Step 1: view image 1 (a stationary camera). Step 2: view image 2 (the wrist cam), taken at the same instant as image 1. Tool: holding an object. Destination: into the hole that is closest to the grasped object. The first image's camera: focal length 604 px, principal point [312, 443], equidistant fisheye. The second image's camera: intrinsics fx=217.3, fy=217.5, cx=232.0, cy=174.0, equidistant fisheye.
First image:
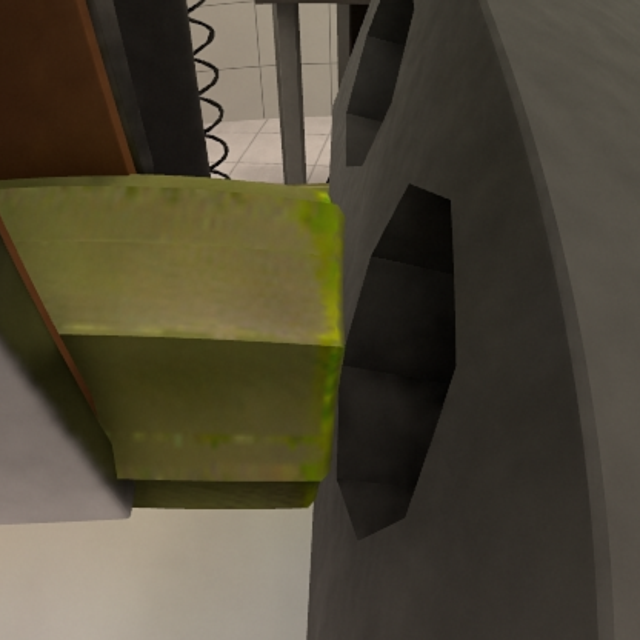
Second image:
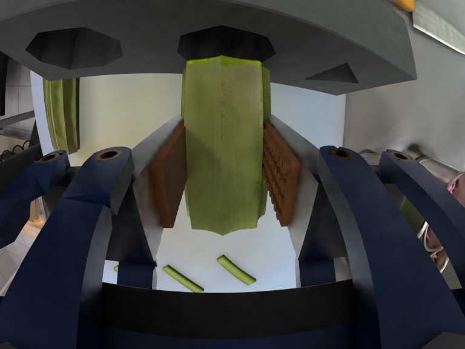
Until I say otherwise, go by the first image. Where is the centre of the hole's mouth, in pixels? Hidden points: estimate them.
[383, 357]
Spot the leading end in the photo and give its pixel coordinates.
[324, 347]
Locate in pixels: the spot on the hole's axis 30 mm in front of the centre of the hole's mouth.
[144, 320]
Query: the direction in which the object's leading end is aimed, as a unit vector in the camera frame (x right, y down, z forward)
[0.99, 0.05, 0.10]
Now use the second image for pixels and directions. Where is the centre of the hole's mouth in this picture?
[224, 51]
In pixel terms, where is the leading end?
[224, 66]
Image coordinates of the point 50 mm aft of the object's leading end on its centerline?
[224, 177]
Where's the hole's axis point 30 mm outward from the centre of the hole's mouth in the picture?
[223, 115]
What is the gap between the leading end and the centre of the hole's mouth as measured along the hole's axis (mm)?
7.7 mm
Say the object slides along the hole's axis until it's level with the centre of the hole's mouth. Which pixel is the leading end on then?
[224, 51]
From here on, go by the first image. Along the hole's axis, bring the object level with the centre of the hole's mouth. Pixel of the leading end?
[383, 357]
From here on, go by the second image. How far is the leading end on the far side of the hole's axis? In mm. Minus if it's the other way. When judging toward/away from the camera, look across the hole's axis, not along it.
-0.1
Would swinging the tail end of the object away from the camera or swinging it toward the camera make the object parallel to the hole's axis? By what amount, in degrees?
toward, 8 degrees
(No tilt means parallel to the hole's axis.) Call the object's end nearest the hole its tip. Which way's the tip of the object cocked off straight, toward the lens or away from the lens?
Toward
